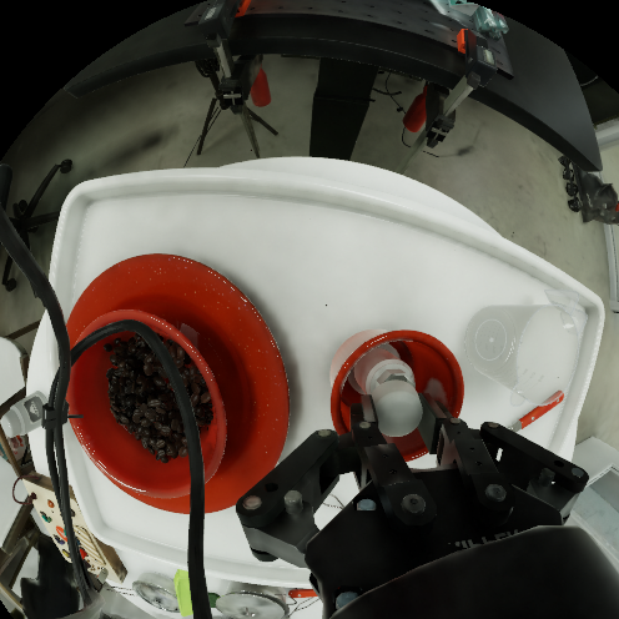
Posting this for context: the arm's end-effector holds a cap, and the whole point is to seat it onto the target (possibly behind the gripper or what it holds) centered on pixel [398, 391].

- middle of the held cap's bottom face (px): x=393, y=404
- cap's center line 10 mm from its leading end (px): x=396, y=411
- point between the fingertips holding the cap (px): x=393, y=408
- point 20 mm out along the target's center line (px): x=409, y=401
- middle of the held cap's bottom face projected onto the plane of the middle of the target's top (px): x=387, y=396
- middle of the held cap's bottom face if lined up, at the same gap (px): x=405, y=398
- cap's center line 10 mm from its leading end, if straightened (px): x=398, y=410

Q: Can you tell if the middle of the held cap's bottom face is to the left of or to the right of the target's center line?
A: left

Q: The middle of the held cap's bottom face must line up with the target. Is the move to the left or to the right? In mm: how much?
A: 8 mm right

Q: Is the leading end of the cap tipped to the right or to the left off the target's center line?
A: right

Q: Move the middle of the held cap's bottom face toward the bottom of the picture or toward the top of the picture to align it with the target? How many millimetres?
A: 3 mm up
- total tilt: 9 deg
